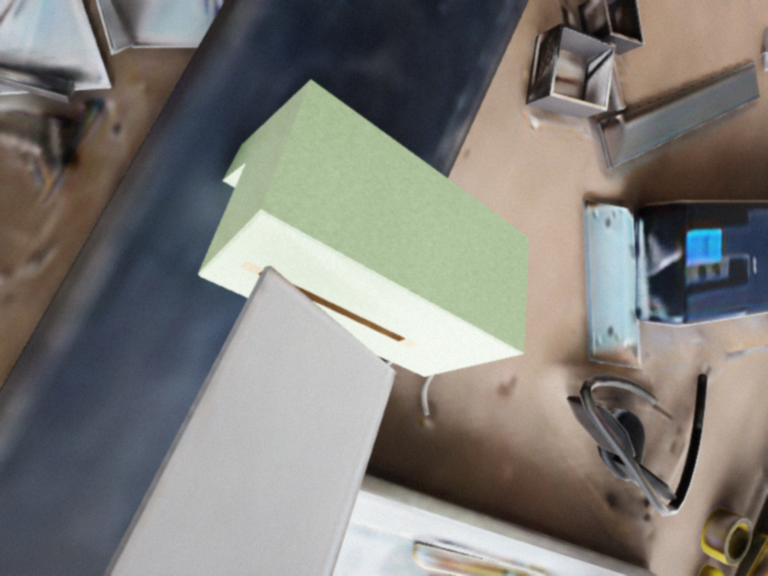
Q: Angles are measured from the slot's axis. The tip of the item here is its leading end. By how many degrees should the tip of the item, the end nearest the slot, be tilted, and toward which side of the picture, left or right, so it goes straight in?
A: 6.7° to the left
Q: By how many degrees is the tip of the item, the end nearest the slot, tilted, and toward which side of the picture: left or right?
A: 6.7° to the right
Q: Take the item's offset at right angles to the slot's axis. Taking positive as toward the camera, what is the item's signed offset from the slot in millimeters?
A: +16.7 mm
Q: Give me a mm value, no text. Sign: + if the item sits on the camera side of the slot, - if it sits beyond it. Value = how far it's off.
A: 16.7
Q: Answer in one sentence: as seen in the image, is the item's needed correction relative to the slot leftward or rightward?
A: Its needed correction is leftward.
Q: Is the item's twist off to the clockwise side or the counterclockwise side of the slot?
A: clockwise
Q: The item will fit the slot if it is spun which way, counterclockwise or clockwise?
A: counterclockwise
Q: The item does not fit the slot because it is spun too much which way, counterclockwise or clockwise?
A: clockwise
